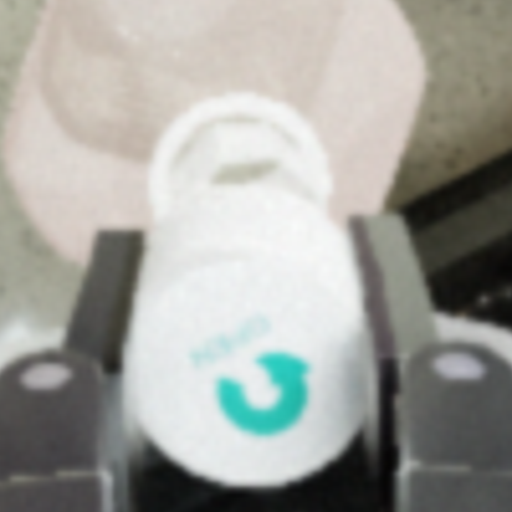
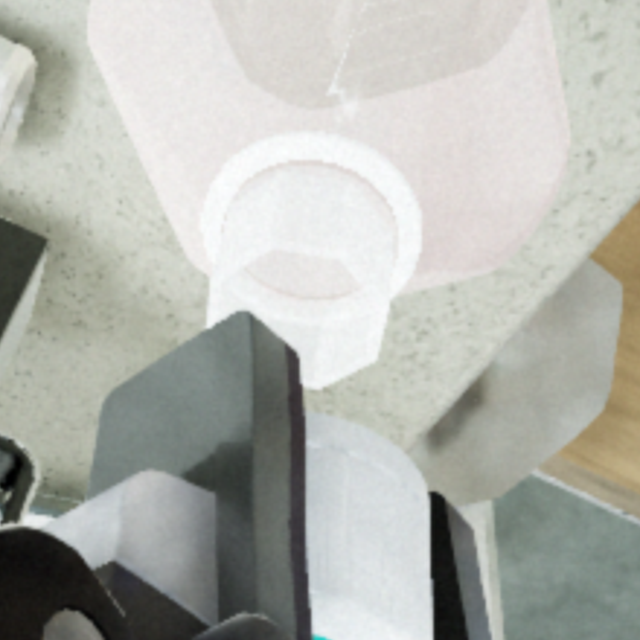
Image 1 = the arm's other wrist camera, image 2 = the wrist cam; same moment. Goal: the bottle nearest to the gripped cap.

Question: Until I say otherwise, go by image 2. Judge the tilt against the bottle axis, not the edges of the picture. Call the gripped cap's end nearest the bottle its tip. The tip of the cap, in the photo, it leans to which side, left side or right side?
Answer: left
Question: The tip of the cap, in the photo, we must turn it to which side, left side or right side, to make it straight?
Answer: right
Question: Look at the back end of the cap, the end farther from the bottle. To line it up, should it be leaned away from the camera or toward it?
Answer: Toward it
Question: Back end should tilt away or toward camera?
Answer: toward
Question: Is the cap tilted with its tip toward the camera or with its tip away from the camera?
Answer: It's tilted 5° with its tip toward the camera.
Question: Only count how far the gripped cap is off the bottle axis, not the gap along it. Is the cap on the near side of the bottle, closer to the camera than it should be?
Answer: No
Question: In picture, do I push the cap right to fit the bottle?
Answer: No
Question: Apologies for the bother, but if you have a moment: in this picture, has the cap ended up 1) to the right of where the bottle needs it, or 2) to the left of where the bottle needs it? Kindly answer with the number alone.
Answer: 1
